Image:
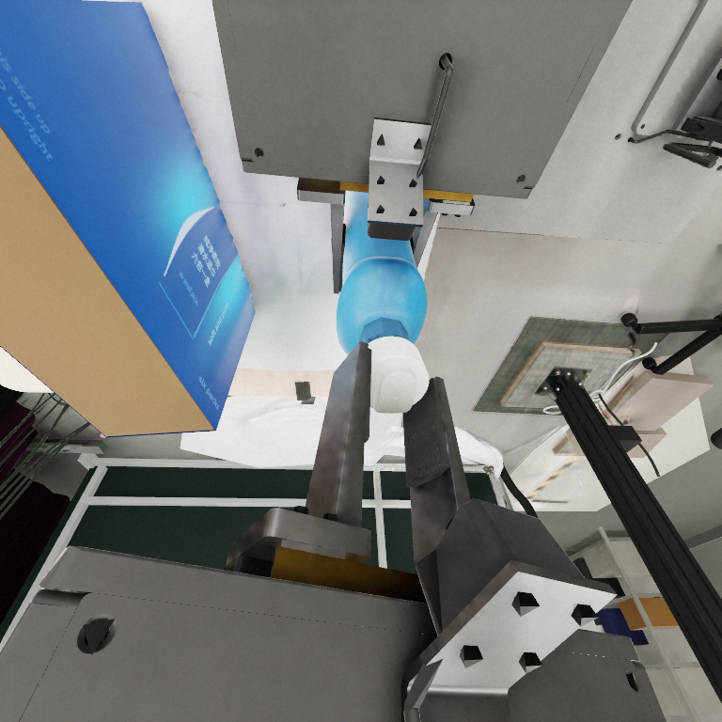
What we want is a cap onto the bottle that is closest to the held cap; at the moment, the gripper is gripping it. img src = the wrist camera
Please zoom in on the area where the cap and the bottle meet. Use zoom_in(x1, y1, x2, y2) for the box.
zoom_in(320, 270, 470, 420)
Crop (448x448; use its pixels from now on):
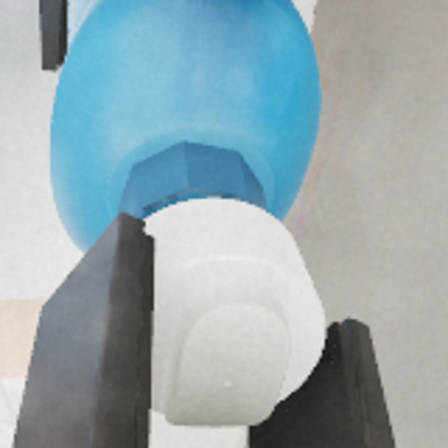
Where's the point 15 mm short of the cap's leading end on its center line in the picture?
[217, 341]
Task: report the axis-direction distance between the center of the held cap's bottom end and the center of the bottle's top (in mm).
15
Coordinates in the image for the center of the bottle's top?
[196, 243]
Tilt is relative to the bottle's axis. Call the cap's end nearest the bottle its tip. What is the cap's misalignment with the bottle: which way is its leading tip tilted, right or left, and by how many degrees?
Left, 3 degrees
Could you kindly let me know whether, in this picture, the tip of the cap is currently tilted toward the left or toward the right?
The tip is tilted toward the left.
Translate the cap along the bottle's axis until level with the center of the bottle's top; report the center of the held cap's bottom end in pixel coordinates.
[196, 219]
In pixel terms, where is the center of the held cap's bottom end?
[204, 282]
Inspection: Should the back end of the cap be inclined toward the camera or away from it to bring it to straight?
The back end should be inclined 10° away from the camera.
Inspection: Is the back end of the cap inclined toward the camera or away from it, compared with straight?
The back end is inclined 10° toward the camera.
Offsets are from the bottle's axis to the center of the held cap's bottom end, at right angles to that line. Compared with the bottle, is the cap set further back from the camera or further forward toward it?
Further forward
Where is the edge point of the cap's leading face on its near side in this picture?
[193, 199]
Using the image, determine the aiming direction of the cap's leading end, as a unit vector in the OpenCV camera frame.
[-0.07, -0.58, 0.81]
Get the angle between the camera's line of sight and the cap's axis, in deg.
37
